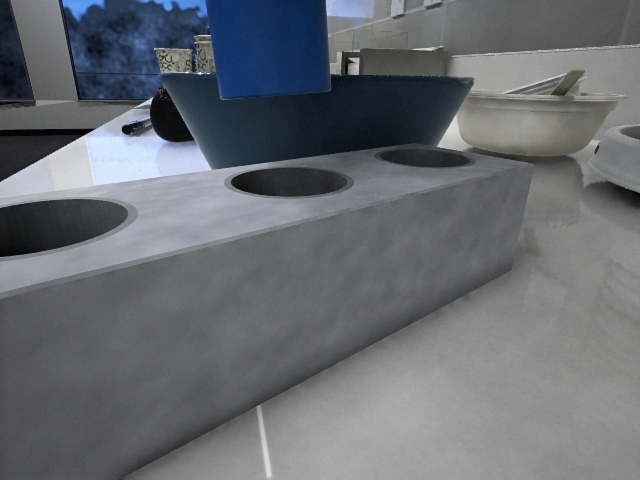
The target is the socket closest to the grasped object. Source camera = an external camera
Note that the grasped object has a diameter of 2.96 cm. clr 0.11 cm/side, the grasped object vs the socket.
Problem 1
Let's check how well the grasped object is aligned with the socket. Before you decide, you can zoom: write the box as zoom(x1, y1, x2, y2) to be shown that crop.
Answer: zoom(160, 10, 410, 260)
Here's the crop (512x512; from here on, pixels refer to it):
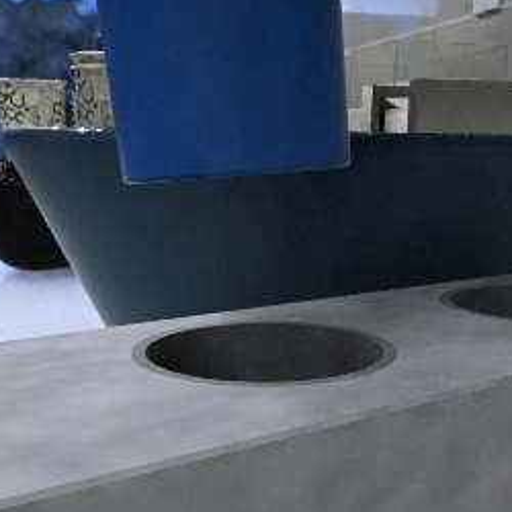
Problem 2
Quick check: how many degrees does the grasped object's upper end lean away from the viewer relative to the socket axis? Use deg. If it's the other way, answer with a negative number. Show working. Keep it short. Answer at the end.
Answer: If it were straight, the grasped object would be seen about 87° from end-on
It's seen about 90° from end-on
Its upper end leans 90 - 87 = 3° away from the viewer, so its leading end points toward the viewer
So: 3
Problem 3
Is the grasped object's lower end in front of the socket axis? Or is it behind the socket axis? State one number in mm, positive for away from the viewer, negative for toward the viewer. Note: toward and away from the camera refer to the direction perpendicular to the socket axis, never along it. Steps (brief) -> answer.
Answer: Leading end at (238, 175), socket at (265, 348)
Gap along the axis ≈ 21.7 mm
Pushed straight in, it lands at (242, 338)
Its miss has a component of 10.6 px away from the viewer
Scale that way ≈ 1.74 px/mm
Offset = 10.6 / 1.74 = 6.1 mm
So: 6.1
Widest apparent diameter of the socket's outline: 238 px
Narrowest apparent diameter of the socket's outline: 59 px
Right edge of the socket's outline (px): (382, 348)
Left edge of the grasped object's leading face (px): (124, 184)
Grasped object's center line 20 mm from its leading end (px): (220, 2)
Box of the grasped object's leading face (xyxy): [123, 166, 350, 184]
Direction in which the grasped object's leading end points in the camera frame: [0.08, 0.93, 0.35]
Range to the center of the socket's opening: 11.3 cm
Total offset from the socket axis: 6.9 mm
